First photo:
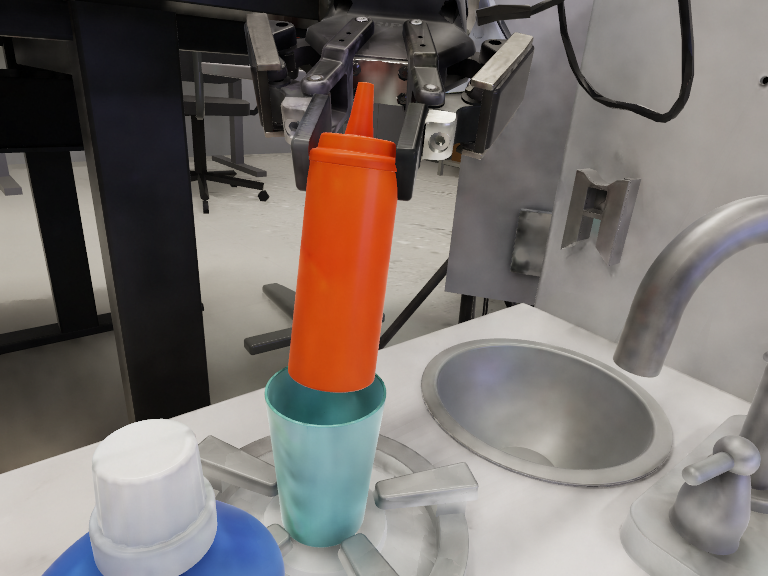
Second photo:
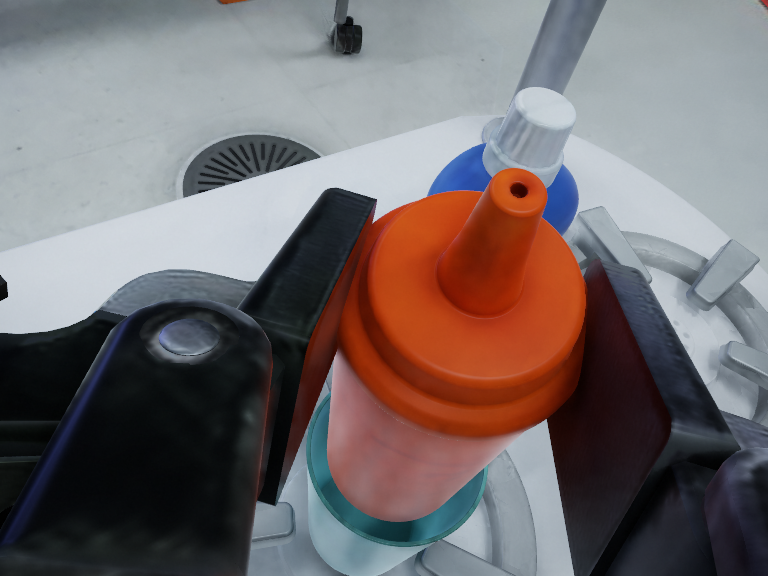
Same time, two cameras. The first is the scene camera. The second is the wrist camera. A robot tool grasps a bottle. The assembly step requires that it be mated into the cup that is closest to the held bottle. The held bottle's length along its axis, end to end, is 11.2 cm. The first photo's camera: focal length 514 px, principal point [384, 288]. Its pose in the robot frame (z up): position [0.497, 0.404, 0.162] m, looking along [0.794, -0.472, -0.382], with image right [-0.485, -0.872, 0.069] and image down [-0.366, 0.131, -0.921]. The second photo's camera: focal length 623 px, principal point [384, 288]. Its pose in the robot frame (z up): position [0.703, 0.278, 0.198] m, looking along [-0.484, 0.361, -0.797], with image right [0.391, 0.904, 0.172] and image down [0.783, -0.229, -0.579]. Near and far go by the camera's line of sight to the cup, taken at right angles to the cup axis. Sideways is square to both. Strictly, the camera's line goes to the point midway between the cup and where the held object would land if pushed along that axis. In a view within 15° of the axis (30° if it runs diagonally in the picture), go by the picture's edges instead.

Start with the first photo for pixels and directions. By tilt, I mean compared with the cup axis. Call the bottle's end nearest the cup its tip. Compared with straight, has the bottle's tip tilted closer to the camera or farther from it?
Closer to the camera.
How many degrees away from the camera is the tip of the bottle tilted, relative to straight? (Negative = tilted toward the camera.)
-9°
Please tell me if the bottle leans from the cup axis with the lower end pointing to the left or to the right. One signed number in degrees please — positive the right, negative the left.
-4
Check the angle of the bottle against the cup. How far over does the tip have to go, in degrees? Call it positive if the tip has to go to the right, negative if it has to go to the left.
+4°
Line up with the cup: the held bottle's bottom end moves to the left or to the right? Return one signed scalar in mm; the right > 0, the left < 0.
-1.9
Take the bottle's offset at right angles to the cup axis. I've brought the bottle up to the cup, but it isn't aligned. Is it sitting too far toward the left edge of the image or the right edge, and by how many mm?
The right edge, 1.9 mm
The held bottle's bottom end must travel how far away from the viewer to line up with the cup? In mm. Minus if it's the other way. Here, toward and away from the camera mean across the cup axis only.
-2.3
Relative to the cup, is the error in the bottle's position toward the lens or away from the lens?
Away from the lens
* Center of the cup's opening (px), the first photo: [326, 389]
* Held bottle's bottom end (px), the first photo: [331, 374]
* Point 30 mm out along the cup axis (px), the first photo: [328, 322]
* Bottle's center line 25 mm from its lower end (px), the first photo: [338, 315]
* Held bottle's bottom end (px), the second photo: [395, 449]
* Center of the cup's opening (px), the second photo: [399, 449]
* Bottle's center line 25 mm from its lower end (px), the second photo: [408, 423]
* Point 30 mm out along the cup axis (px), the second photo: [424, 399]
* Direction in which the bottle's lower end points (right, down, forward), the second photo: [-0.09, 0.45, 0.89]
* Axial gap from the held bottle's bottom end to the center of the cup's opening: 5.4 mm
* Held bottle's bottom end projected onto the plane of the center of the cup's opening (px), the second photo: [392, 457]
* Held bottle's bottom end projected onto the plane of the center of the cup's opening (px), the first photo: [331, 385]
